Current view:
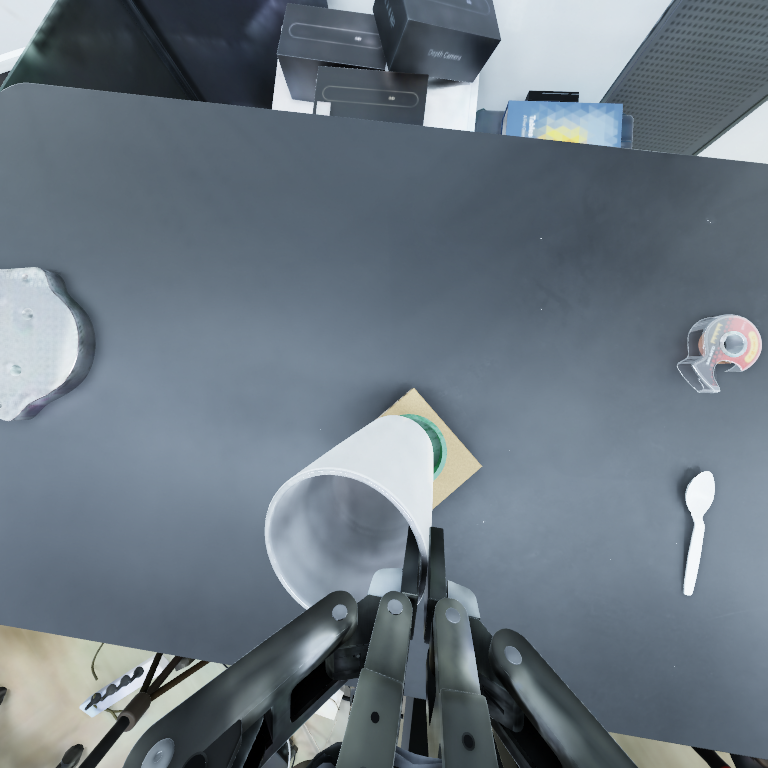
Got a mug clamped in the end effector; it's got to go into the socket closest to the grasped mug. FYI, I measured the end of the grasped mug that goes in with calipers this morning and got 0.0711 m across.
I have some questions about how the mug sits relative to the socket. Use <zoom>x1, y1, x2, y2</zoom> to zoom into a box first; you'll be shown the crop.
<zoom>300, 360, 530, 590</zoom>
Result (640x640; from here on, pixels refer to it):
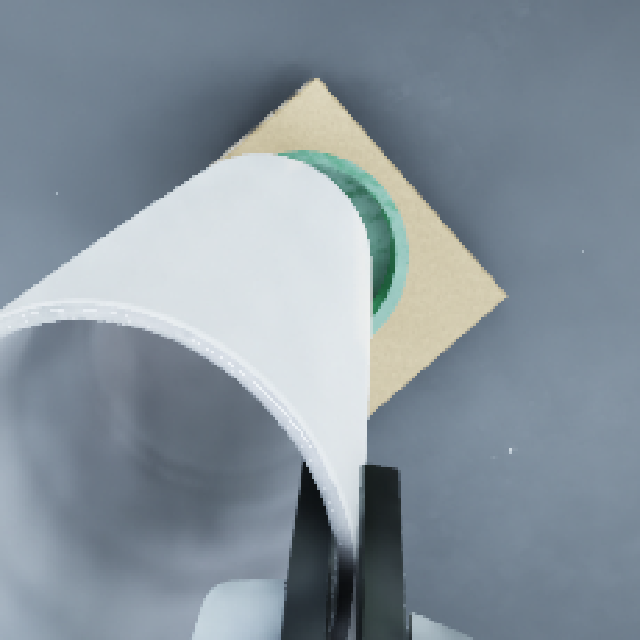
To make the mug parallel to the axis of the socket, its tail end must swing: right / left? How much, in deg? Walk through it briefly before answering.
Leading end at (266, 252)
50 mm back along its center line: (227, 323)
If it were straight, that would be at (269, 292)
The difference has a component of 41.8 px left
At about 3.71 px/mm, that's 41.8 / 3.71 = 11.3 mm
Its tail end leans asin(11.3 / 50) = 13° that way, so its leading end points right
Answer: 13° right
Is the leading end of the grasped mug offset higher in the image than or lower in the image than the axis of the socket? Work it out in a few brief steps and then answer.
Leading end at (266, 252), socket at (304, 254)
Gap along the axis ≈ 44.5 mm
Pushed straight in, it lands at (264, 229)
Its miss has a component of 25.4 px toward the top of the picture
Scale that way ≈ 2.56 px/mm
Offset = 25.4 / 2.56 = 9.9 mm
Answer: Higher
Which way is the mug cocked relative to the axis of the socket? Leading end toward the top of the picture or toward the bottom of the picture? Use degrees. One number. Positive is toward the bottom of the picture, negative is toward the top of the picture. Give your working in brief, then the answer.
Leading end at (266, 252)
50 mm back along its center line: (227, 323)
If it were straight, that would be at (269, 292)
The difference has a component of 33.5 px toward the bottom of the picture
At about 3.75 px/mm, that's 33.5 / 3.75 = 8.9 mm
Its tail end leans asin(8.9 / 50) = 10° that way, so its leading end points toward the top of the picture
Answer: -10
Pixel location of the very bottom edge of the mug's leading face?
(270, 349)
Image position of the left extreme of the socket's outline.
(212, 254)
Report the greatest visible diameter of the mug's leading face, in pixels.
209
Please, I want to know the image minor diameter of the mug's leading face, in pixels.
189
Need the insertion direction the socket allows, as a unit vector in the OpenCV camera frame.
[0.03, 0.04, 1.00]
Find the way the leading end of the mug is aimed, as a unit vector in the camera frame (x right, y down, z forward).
[0.25, -0.14, 0.96]
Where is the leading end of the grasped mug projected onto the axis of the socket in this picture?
(313, 283)
